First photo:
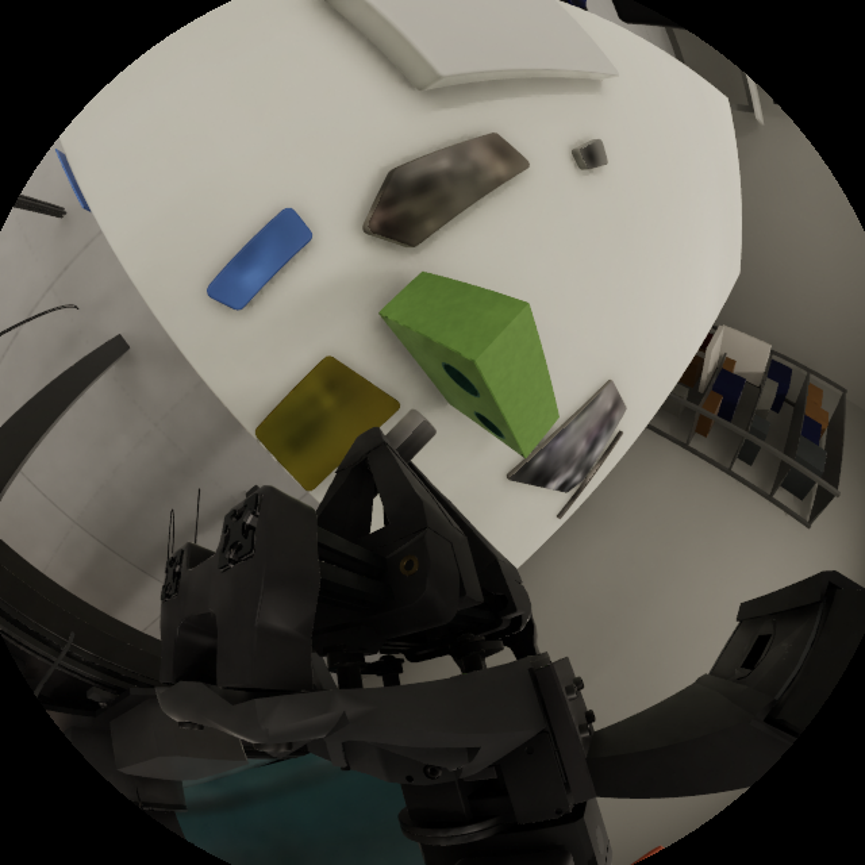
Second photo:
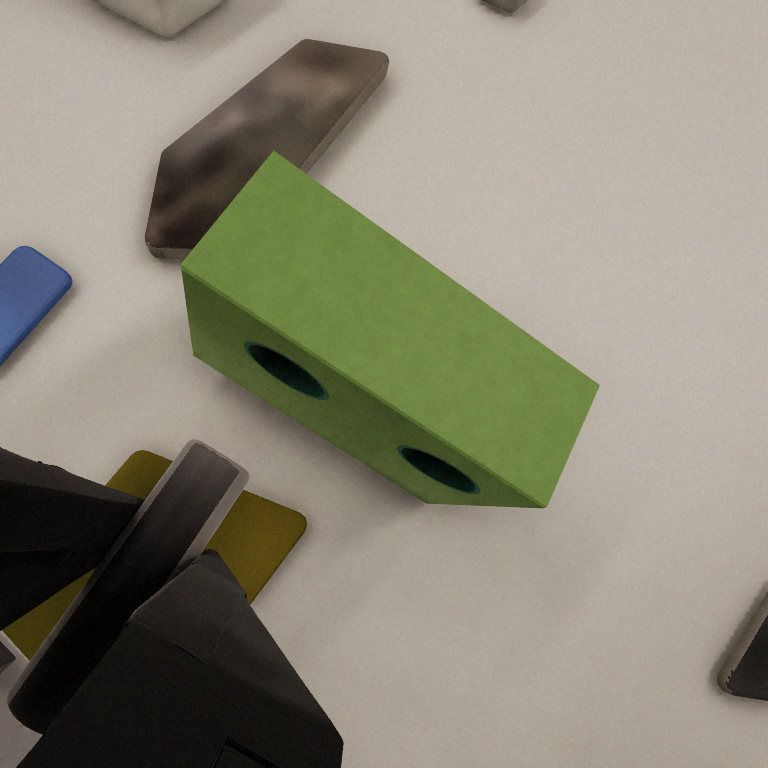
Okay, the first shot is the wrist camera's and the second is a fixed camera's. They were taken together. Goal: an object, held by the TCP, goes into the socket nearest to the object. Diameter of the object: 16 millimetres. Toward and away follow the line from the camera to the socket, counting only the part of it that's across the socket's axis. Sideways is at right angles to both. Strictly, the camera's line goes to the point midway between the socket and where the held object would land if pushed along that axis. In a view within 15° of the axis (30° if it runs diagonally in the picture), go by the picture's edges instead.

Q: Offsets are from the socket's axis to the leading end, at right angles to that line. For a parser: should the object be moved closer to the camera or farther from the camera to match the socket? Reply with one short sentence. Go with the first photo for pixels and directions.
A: It should be moved farther from the camera.
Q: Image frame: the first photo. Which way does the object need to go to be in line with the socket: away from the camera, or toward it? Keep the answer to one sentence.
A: It needs to go away from the camera.
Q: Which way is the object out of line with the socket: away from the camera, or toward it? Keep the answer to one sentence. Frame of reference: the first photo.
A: It is out of line toward the camera.
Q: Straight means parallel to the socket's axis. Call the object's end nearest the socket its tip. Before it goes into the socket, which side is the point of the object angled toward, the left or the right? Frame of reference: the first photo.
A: It's angled toward the right.
